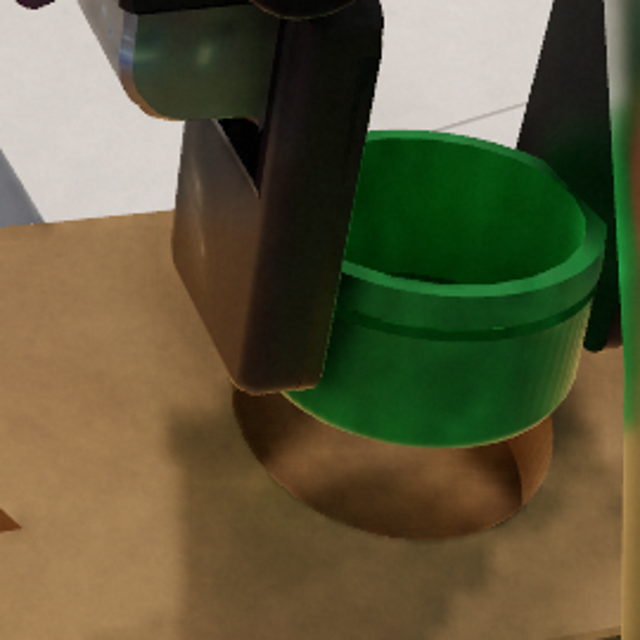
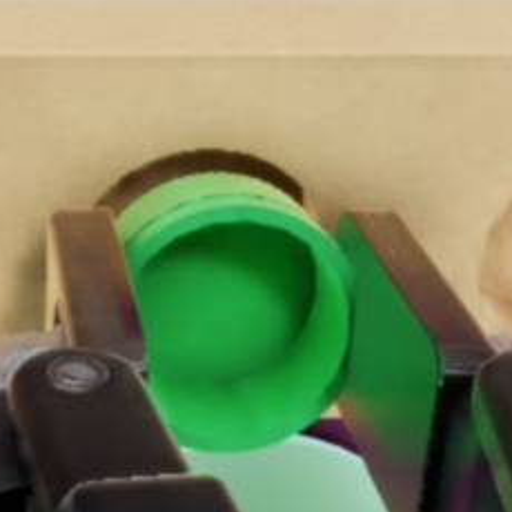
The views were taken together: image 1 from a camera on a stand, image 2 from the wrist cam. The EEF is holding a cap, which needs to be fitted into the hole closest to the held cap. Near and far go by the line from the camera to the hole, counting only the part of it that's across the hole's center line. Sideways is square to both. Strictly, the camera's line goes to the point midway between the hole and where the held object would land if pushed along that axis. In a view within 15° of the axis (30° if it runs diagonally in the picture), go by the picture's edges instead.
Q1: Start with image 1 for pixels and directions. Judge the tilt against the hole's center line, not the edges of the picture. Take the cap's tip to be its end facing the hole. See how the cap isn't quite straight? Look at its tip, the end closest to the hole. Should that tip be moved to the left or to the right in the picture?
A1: Left

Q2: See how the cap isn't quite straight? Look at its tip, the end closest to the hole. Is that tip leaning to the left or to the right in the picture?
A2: Right

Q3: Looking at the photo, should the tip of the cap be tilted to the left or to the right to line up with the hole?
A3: To the left.

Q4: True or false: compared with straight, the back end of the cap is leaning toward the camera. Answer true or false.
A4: false

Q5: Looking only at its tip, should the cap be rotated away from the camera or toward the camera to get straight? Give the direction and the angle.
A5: Away from the camera, 13°
